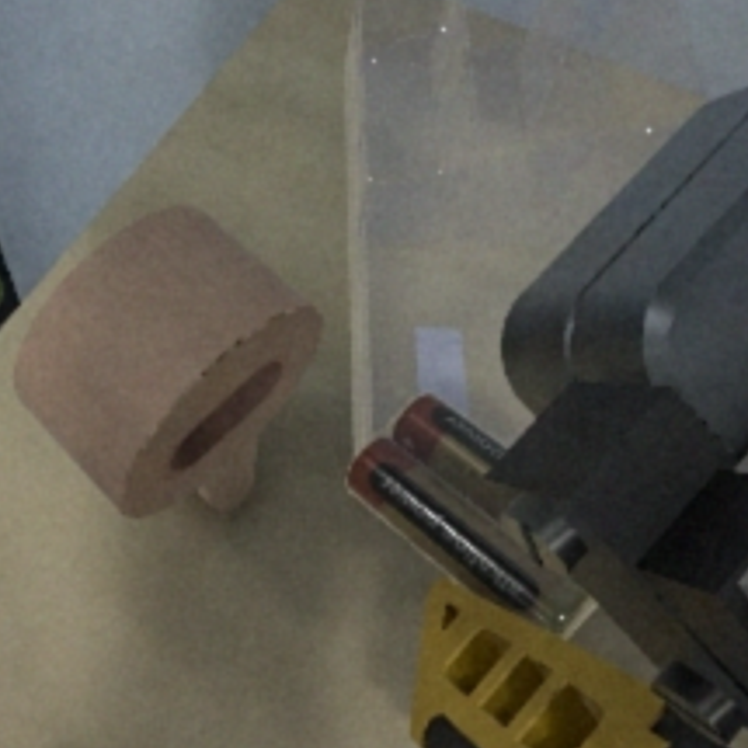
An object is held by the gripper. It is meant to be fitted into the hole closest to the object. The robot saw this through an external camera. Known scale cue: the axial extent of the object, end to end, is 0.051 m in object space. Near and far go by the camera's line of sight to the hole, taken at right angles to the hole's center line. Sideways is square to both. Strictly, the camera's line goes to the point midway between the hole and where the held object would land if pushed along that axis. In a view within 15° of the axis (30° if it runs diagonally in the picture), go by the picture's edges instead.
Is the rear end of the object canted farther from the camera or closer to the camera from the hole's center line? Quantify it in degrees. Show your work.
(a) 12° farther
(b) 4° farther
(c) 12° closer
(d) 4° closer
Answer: If it were straight, the object would be seen about 81° from end-on
It's seen about 69° from end-on
Its rear end leans 81 - 69 = 12° closer to the camera, so its leading end points farther from the camera
=> c
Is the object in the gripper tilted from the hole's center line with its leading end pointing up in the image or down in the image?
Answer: Down
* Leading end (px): (385,435)
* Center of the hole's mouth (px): (227,416)
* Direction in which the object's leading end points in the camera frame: [-0.63, -0.50, 0.59]
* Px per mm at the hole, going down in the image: 4.7
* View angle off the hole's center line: 74°
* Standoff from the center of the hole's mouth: 25.1 mm
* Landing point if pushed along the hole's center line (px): (300,359)
